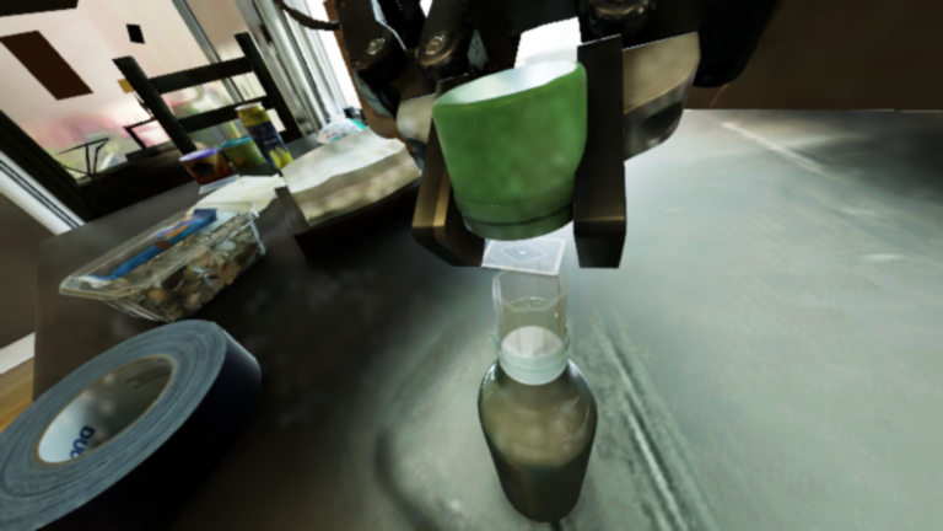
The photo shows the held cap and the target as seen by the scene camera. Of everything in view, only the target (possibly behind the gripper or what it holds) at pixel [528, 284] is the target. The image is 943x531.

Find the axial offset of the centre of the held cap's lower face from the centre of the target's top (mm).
26.1 mm
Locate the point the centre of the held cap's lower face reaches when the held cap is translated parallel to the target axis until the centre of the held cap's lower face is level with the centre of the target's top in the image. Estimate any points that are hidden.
(527,293)
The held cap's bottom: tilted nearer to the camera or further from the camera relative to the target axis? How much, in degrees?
nearer, 1°
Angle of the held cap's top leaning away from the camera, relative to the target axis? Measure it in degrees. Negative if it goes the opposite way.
1
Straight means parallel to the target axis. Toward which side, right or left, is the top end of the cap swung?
left
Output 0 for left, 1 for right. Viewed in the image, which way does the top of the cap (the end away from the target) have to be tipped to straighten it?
1
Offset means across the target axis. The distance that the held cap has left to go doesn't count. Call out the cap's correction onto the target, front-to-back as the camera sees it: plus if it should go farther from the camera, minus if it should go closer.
+3.6 mm
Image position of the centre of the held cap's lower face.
(521,206)
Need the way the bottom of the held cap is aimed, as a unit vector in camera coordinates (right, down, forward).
[0.23, 0.76, 0.61]
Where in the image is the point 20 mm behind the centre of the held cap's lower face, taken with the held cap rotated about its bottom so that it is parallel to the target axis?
(514,99)
